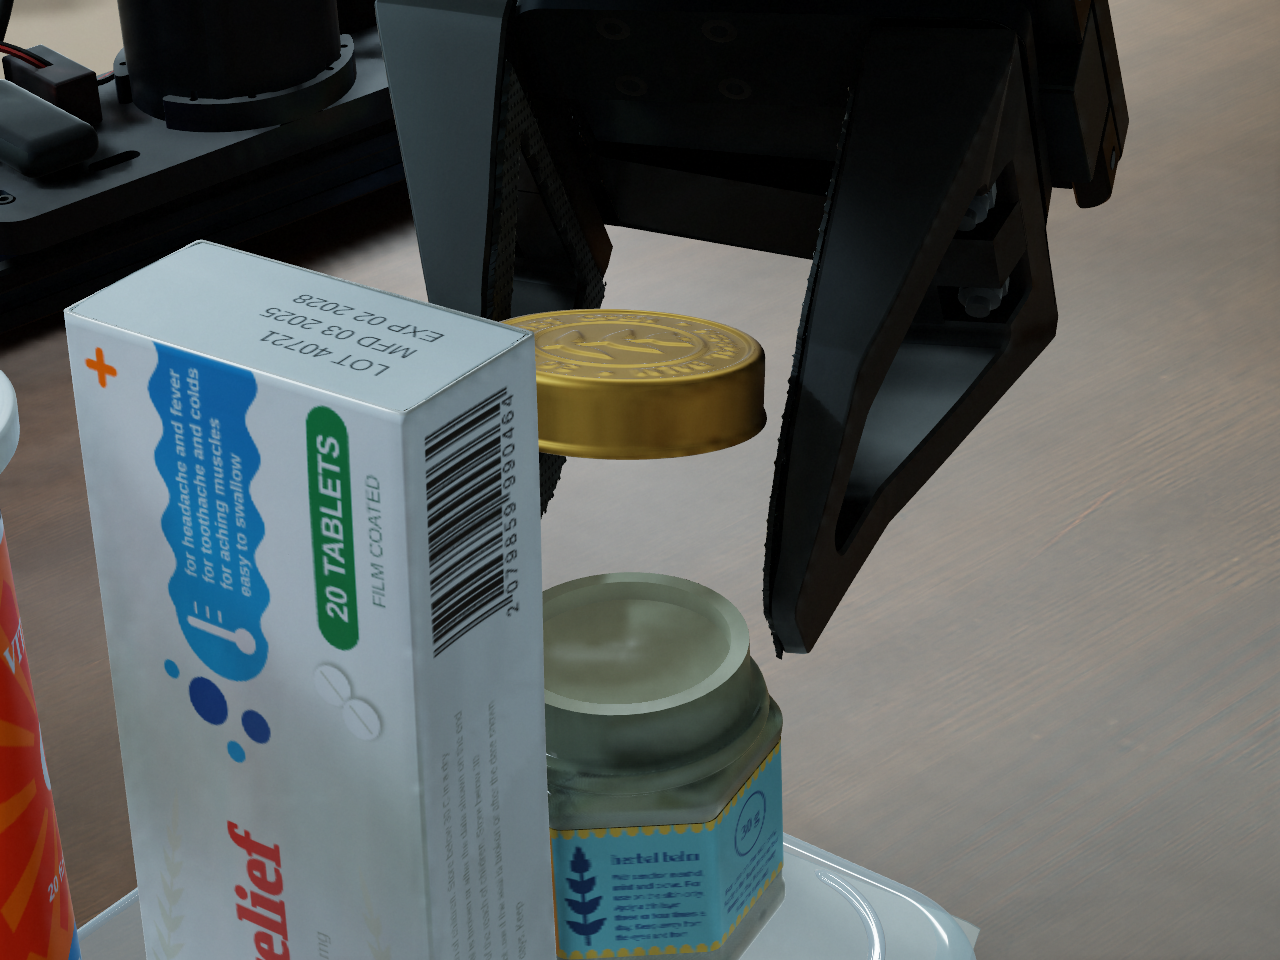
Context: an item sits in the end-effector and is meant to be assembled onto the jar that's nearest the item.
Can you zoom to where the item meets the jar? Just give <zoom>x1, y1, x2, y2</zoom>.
<zoom>360, 270, 920, 830</zoom>
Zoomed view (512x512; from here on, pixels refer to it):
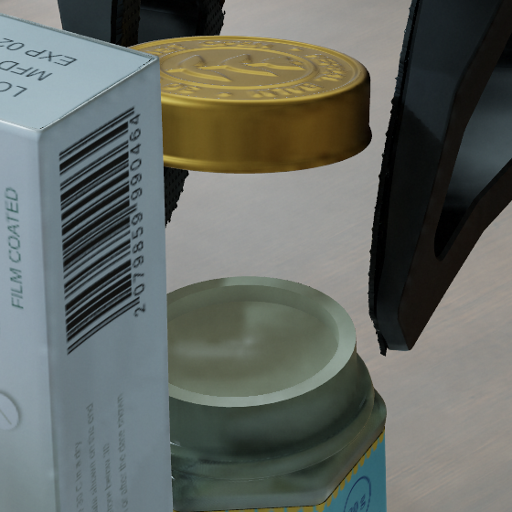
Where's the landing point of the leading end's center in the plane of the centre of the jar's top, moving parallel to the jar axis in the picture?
(244, 338)
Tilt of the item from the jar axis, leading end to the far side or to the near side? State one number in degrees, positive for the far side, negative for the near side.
-14
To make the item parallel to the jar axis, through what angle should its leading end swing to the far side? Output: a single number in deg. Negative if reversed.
14
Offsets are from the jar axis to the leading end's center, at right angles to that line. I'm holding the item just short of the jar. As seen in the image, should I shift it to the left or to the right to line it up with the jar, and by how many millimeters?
To the left, 0.8 mm
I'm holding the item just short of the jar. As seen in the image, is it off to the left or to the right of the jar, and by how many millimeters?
To the right, 0.8 mm
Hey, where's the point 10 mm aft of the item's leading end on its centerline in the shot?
(235, 68)
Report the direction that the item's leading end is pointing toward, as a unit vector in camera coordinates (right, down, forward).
[-0.03, 0.95, 0.30]
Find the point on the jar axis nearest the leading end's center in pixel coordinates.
(228, 136)
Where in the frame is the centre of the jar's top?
(239, 339)
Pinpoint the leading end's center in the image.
(233, 135)
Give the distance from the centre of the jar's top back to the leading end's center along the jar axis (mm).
35.6 mm
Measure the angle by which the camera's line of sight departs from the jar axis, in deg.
56°
